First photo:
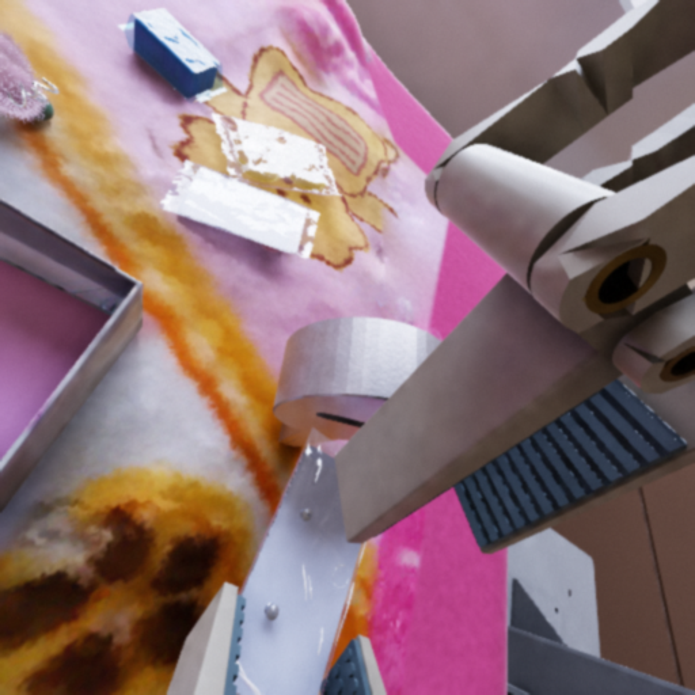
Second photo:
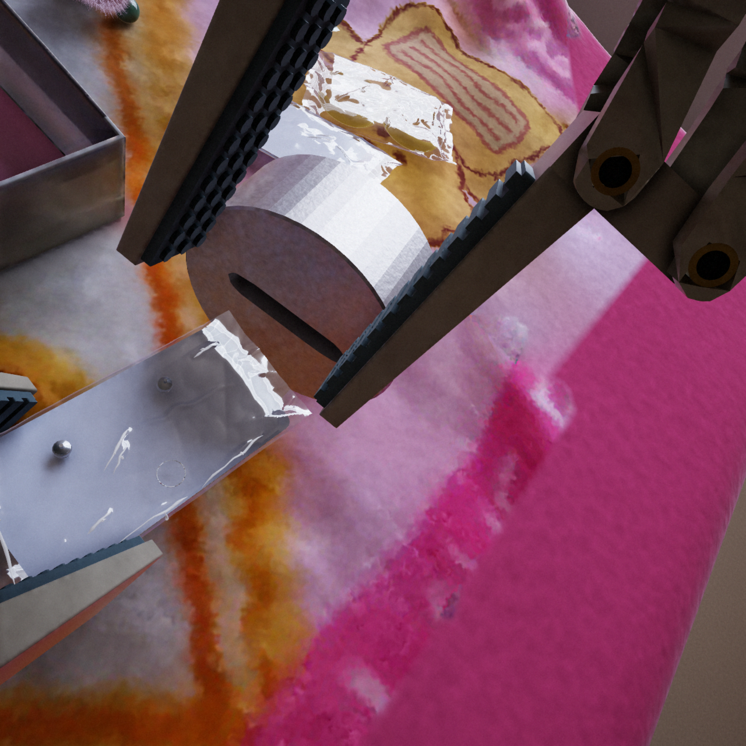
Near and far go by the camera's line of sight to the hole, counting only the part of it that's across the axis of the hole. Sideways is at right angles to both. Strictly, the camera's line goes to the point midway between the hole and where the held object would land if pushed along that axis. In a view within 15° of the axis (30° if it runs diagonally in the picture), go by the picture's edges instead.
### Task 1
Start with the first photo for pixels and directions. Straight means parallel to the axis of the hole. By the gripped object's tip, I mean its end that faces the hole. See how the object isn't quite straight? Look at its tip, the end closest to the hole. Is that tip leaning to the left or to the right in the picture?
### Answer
Right
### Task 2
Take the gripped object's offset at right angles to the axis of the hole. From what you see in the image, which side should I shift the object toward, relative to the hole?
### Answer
The right
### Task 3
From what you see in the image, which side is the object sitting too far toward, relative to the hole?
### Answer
The left
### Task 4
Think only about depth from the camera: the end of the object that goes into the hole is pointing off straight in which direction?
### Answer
Away from the camera
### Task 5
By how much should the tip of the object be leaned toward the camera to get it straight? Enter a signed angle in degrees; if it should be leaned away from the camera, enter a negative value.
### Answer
8.2°
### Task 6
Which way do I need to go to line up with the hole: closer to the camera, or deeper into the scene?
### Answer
Closer to the camera.
